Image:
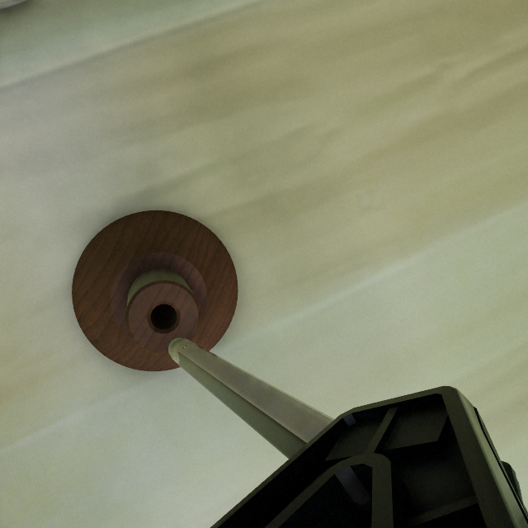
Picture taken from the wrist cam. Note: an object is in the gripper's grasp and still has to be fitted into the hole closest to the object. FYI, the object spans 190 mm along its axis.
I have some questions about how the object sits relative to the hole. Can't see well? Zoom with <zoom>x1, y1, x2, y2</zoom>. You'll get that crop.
<zoom>110, 300, 230, 420</zoom>
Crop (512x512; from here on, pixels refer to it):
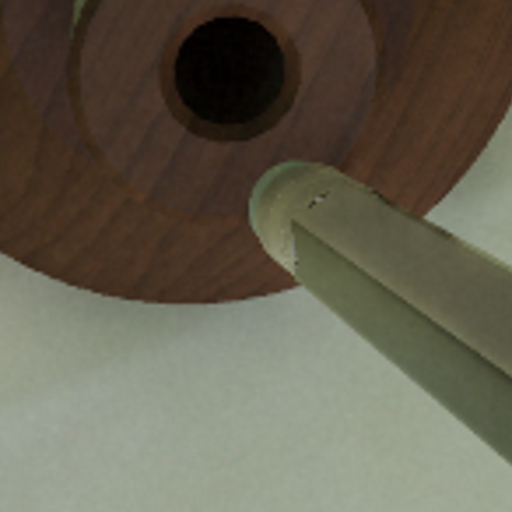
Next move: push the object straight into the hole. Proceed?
No. Tilt the object's rear end 6 degrees left and 7 degrees toward the bottom of the picture, pivoting on its leading end. Shift the object 3.3 mm left and 5.6 mm toward the top of the picture. Then push it straight in.
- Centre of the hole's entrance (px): [230, 73]
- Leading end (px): [291, 204]
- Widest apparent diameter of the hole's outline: 128 px
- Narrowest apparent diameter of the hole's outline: 122 px
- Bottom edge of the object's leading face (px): [293, 250]
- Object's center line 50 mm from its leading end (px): [463, 322]
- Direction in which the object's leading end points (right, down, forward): [-0.33, 0.03, 0.94]
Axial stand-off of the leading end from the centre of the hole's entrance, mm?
Hard to tell when looking along the axis: roughly 6 to 25 mm. A side view would help.
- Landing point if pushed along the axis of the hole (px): [273, 138]
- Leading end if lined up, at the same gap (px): [244, 132]
